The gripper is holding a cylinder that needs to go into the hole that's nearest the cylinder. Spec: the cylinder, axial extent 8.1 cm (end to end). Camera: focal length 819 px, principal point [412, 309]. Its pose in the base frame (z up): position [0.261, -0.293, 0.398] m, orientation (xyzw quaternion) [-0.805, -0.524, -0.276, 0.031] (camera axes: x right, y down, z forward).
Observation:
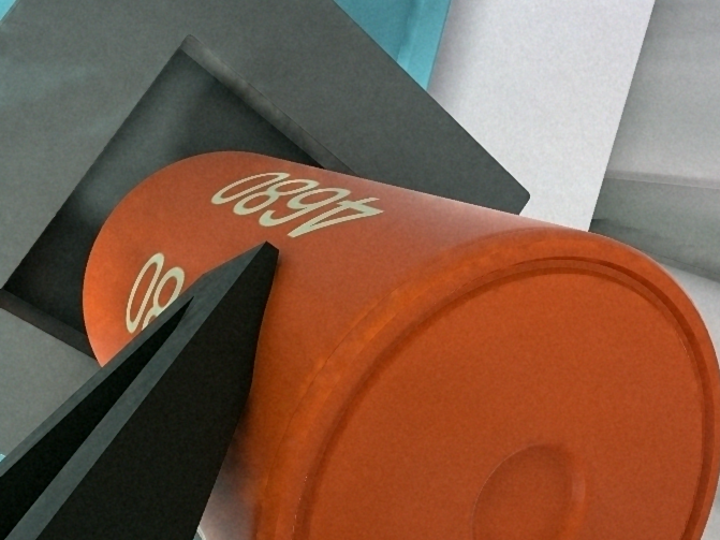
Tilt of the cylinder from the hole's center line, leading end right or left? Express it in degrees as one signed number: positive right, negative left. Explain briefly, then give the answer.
Leading end at [231, 293]
50 mm back along its center line: [366, 391]
If it were straight, that would be at [360, 392]
The difference has a component of 6.8 px right
At about 8.14 px/mm, that's 6.8 / 8.14 = 0.8 mm
Its rear end leans asin(0.8 / 50) = 1° that way, so its leading end points left
So: -1
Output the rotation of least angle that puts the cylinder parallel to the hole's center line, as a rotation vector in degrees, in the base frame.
[1, 0, 0]
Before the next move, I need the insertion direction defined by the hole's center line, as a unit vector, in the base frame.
[0.00, 0.00, -1.00]
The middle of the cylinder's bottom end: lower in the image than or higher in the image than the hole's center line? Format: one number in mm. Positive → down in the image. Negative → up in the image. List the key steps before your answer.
Leading end at [231, 293], hole at [223, 255]
Gap along the axis ≈ 3.3 mm
Pushed straight in, it lands at [226, 289]
Its miss has a component of 33.4 px down in the image
Scale that way ≈ 5.84 px/mm
Offset = 33.4 / 5.84 = 5.7 mm
So: 5.7
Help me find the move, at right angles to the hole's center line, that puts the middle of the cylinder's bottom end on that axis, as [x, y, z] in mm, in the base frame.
[-5.4, 1.9, 0.0]
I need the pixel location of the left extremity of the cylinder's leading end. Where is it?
[82, 312]
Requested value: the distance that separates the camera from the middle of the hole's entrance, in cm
14.0 cm
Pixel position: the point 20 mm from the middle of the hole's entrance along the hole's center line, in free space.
[262, 281]
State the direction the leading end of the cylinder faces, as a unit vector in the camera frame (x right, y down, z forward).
[-0.49, -0.24, 0.84]
